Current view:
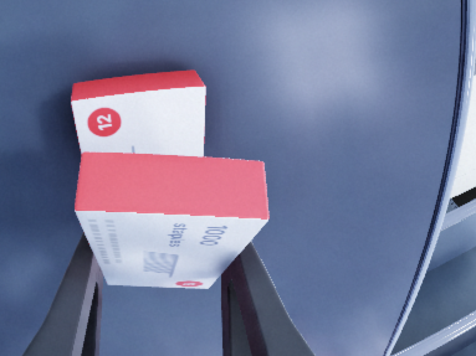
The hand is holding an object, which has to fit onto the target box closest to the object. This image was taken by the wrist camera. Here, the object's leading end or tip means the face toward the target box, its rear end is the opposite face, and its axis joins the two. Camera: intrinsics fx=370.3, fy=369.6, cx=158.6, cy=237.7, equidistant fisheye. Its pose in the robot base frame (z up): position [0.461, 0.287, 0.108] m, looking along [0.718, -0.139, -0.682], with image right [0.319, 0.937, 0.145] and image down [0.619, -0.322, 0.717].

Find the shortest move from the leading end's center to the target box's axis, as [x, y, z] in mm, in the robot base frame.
[2.2, -3.8, 0.0]

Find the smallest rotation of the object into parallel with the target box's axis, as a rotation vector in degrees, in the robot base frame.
[-17, -21, 0]

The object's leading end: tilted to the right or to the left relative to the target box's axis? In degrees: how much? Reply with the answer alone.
Right, 13°

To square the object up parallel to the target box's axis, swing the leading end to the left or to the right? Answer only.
Left

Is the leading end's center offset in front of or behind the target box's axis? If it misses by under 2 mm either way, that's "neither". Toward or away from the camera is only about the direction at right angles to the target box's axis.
In front

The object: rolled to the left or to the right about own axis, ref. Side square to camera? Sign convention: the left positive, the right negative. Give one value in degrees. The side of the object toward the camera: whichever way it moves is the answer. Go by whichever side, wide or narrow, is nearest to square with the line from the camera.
-3

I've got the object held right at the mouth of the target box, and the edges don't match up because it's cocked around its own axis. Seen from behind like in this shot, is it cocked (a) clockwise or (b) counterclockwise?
a

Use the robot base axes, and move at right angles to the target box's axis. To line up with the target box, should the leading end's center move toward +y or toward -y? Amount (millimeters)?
-y, 4 mm

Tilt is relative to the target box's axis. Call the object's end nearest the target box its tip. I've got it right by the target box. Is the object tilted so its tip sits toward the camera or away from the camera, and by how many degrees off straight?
Tip toward the camera, 24°

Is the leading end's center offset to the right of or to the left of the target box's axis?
Right

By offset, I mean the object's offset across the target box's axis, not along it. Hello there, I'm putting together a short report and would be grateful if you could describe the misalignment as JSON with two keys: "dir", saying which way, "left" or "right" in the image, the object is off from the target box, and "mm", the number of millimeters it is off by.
{"dir": "right", "mm": 3}
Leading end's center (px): (164, 218)
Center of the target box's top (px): (146, 189)
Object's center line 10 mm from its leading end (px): (163, 252)
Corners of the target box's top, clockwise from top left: (68, 99), (207, 84), (200, 252), (105, 265)
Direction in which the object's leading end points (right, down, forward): [0.03, -0.95, 0.32]
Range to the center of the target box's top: 11.7 cm
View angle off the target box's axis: 39°
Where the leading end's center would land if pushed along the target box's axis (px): (156, 180)
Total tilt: 27°
